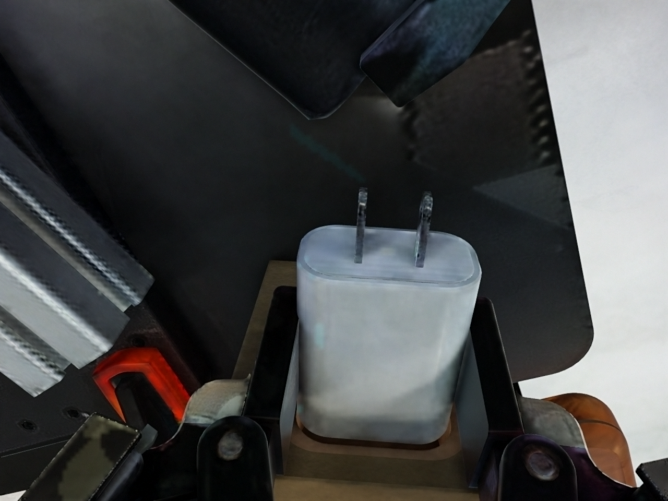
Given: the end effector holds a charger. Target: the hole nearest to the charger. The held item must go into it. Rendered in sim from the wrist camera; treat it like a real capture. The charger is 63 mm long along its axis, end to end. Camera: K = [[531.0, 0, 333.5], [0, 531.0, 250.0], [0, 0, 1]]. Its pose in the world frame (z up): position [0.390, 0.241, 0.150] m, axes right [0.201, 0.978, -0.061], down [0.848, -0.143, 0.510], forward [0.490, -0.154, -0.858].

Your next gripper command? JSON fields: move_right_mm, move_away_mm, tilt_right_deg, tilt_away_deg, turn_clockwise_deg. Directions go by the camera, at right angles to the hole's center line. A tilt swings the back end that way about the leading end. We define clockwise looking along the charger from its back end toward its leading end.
{"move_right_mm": 0.3, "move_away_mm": -0.1, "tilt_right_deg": -1, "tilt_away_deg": 1, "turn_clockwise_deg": 0}
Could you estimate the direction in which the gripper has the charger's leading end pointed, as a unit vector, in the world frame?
[0.97, -0.24, -0.02]
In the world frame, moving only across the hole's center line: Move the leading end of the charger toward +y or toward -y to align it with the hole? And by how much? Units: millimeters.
+y, 0.3 mm
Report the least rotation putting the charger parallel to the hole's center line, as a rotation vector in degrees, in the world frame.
[0, -1, 1]
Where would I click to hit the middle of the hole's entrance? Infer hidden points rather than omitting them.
[373, 408]
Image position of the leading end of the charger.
[372, 405]
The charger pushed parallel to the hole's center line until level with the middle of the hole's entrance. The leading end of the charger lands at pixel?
[371, 408]
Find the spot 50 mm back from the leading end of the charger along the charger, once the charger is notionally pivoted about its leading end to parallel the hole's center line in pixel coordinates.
[386, 240]
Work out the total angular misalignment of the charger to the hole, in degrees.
1°
